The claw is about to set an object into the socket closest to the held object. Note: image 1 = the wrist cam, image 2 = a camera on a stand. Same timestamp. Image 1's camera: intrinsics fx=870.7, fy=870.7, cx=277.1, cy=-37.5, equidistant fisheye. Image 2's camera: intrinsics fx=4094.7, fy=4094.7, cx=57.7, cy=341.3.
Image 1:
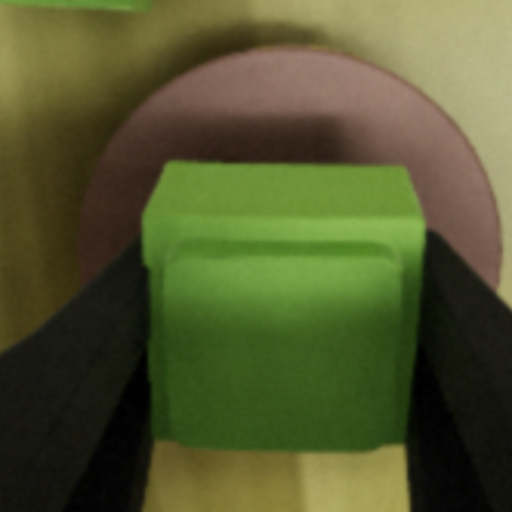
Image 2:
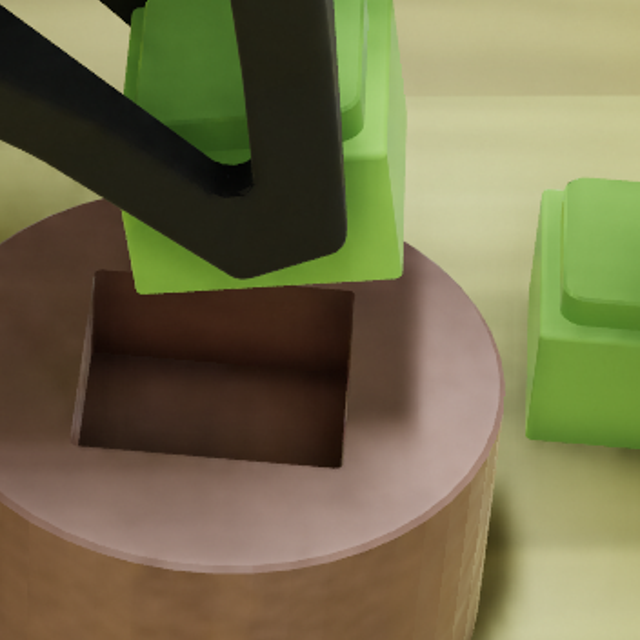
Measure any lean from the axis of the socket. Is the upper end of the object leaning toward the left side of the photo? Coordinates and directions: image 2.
Yes

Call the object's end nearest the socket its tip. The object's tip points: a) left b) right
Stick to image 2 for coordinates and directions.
b

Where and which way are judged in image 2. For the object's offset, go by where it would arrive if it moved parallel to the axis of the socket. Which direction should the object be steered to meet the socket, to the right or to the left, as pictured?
It should be steered to the left.

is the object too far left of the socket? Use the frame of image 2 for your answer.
no

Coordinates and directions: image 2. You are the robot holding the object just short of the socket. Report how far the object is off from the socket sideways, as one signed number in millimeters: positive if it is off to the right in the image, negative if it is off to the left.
+5.8 mm
